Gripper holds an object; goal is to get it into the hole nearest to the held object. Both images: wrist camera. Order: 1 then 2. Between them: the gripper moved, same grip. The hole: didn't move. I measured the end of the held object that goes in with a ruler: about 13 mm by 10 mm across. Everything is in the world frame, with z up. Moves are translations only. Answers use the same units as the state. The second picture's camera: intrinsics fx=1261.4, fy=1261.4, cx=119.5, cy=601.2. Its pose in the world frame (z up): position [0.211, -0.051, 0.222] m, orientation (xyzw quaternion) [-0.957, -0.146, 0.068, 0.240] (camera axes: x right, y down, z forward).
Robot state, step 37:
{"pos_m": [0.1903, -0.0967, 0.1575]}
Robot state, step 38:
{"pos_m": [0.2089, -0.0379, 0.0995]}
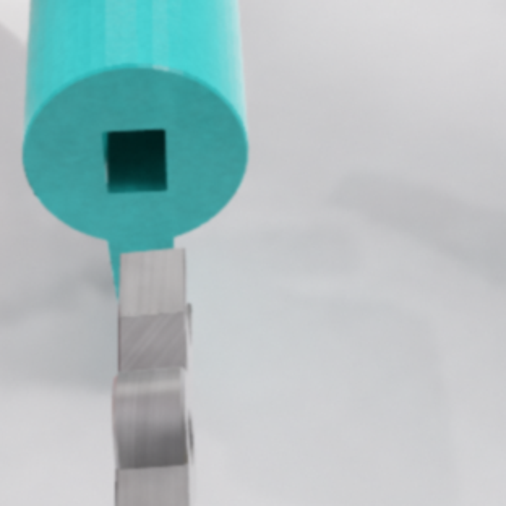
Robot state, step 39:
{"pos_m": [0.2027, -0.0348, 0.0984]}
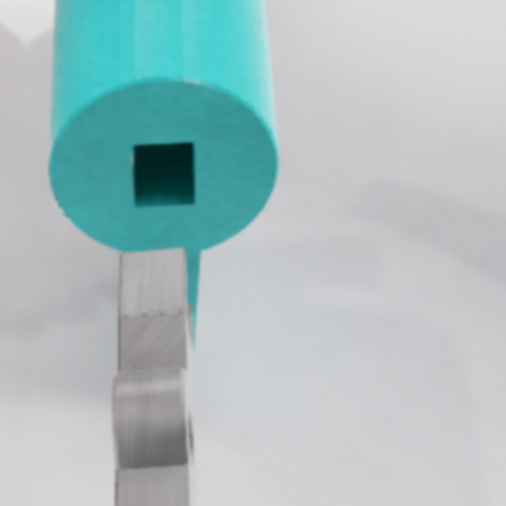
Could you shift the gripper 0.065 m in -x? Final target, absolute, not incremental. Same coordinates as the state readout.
[0.1377, -0.0348, 0.0984]
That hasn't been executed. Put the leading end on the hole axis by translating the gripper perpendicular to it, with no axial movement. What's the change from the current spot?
[0.0013, 0.0004, -0.0085]
